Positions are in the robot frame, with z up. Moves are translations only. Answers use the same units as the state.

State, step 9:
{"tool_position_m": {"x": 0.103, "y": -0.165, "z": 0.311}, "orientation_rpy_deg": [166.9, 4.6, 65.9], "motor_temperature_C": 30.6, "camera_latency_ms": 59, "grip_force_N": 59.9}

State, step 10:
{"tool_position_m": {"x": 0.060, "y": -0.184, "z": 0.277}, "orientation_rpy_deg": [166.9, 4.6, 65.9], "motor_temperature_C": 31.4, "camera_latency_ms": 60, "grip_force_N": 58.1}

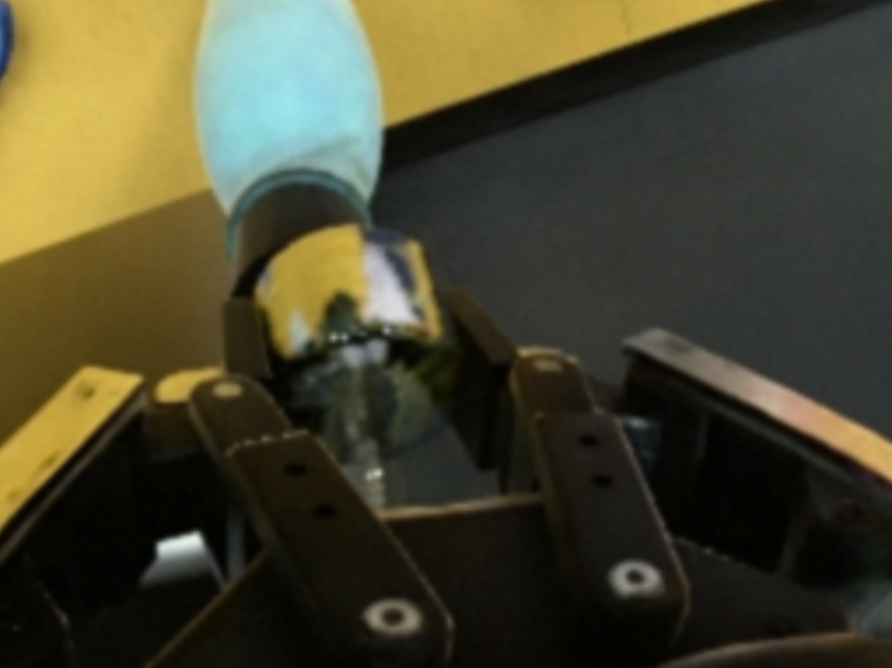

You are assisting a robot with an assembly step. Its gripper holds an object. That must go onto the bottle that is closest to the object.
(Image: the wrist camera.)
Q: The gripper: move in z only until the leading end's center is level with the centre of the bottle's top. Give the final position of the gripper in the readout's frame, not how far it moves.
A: {"x": 0.060, "y": -0.184, "z": 0.267}

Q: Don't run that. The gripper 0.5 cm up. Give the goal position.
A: {"x": 0.060, "y": -0.184, "z": 0.282}

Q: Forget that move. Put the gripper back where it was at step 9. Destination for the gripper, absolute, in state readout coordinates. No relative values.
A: {"x": 0.103, "y": -0.165, "z": 0.311}
